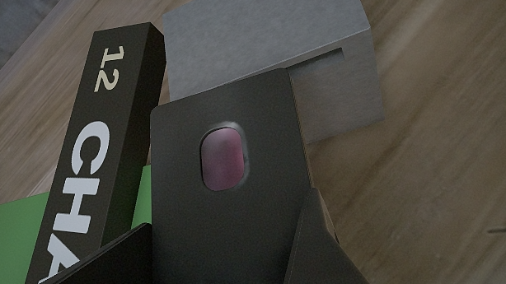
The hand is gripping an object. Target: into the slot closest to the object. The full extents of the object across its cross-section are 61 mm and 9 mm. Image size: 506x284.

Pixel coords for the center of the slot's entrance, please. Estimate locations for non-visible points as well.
(276, 78)
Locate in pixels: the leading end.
(218, 92)
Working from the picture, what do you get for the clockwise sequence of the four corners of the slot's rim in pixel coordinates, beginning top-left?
(210, 95), (341, 46), (345, 59), (220, 105)
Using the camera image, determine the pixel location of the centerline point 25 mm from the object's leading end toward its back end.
(224, 148)
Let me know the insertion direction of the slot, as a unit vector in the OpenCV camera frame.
[-0.16, -0.90, 0.41]
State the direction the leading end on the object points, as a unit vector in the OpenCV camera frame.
[-0.11, -0.91, 0.40]
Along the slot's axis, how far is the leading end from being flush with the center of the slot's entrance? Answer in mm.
11.6 mm
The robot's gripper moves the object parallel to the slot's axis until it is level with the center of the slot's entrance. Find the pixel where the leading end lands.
(215, 69)
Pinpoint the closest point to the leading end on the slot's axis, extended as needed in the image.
(281, 99)
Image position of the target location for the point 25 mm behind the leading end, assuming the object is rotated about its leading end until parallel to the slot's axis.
(227, 147)
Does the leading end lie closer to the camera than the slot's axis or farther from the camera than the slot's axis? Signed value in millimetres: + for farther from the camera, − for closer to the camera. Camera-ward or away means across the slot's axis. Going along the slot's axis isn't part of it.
-16.8
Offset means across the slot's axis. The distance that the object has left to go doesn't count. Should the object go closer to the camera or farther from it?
Farther
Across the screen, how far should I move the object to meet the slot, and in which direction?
25.5 mm to the right
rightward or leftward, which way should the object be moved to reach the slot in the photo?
rightward
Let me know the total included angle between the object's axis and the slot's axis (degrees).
3
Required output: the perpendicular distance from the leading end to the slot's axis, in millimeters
30.5
